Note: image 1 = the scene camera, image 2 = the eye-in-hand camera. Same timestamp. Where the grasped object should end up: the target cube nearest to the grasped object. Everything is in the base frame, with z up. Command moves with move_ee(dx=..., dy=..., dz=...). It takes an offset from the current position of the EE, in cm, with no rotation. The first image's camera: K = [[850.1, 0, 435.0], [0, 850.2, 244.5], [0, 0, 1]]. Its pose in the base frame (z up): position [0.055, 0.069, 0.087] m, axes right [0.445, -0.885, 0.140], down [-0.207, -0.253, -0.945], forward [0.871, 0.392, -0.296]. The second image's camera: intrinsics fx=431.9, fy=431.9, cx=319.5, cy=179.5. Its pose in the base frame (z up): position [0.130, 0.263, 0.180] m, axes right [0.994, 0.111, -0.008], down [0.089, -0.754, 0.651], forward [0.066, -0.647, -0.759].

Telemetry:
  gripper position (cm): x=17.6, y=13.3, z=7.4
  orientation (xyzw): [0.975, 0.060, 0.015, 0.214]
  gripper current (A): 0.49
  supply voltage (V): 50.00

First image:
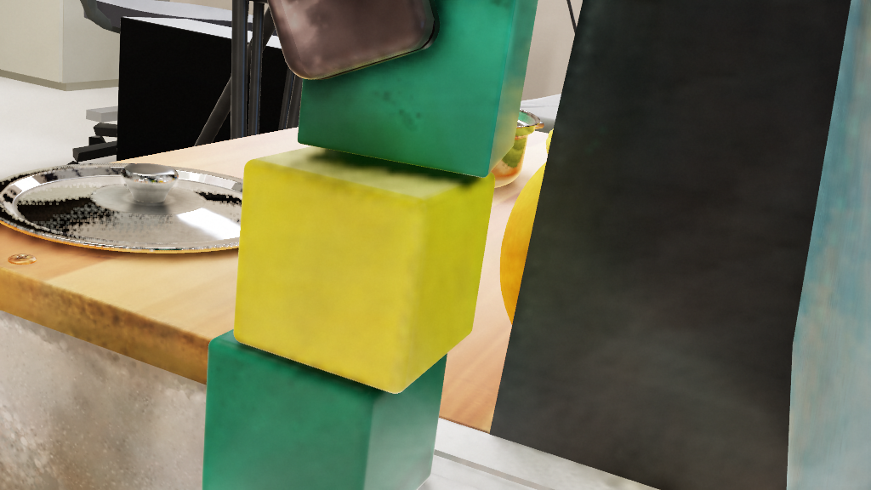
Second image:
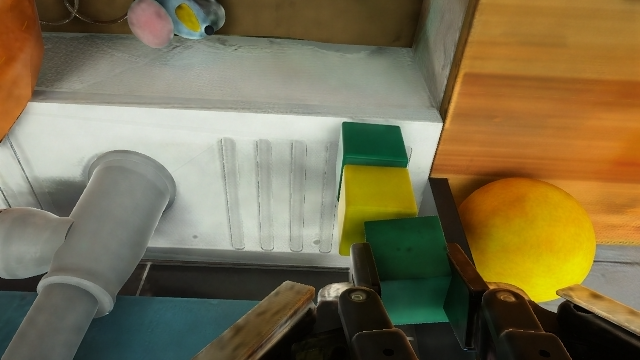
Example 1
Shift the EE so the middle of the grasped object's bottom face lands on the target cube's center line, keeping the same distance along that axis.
move_ee(dx=-1.0, dy=0.0, dz=0.0)
